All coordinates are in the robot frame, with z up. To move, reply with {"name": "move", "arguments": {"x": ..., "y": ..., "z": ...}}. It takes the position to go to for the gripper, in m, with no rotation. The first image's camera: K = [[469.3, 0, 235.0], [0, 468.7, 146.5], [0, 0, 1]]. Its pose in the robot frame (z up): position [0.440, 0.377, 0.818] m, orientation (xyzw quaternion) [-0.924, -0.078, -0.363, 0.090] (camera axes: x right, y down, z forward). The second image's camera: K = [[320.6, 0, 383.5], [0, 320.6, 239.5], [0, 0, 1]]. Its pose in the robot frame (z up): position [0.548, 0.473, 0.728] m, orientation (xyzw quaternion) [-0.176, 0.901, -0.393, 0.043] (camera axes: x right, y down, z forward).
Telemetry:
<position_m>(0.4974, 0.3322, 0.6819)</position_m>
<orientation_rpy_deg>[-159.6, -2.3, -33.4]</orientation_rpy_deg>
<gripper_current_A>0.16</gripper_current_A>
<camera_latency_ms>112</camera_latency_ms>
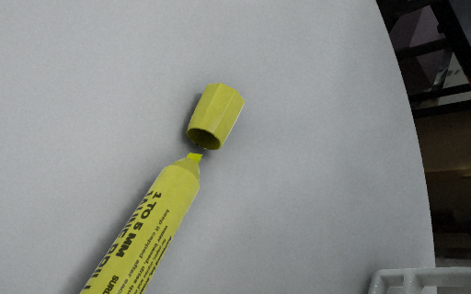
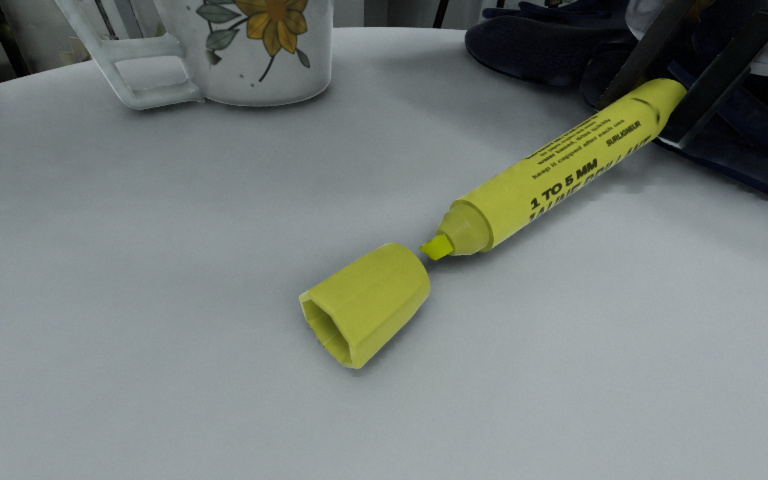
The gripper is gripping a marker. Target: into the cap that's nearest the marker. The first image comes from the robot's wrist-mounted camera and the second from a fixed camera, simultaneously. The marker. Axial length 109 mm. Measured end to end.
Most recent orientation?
[-159.6, -2.3, -33.4]
